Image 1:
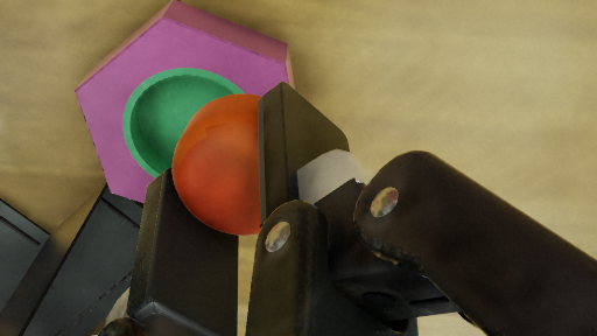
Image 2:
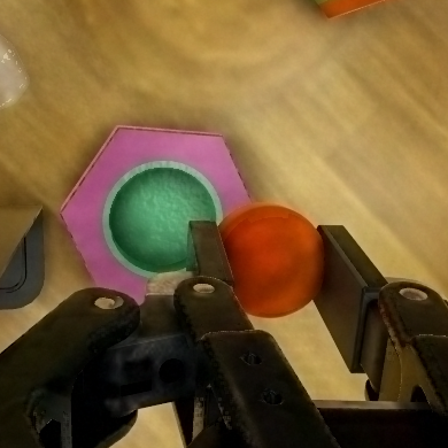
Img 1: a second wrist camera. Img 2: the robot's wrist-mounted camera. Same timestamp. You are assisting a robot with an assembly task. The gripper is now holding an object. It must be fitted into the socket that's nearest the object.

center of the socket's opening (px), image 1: (192, 133)
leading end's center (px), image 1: (248, 153)
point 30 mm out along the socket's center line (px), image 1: (172, 191)
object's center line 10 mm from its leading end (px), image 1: (240, 175)
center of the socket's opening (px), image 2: (163, 220)
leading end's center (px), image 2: (261, 255)
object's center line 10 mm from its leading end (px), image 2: (270, 262)
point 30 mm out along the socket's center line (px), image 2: (174, 241)
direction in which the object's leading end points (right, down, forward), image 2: [-0.02, -0.07, 1.00]
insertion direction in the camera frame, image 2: [-0.05, -0.13, 0.99]
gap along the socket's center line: 34.8 mm
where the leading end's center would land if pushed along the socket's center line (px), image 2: (233, 229)
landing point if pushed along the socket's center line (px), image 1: (259, 89)
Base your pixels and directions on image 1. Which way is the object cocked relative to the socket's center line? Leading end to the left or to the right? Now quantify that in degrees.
4° right
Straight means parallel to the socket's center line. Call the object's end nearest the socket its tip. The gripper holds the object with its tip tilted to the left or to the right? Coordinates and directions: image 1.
The tip is tilted to the right.
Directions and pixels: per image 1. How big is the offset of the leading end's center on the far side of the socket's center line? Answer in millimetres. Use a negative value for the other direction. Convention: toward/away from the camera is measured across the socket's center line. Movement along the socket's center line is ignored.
-18.7
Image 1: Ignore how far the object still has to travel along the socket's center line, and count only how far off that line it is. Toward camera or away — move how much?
18.7 mm away from the camera.
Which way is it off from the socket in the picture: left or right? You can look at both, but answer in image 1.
Right
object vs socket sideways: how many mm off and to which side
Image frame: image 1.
14.6 mm, right
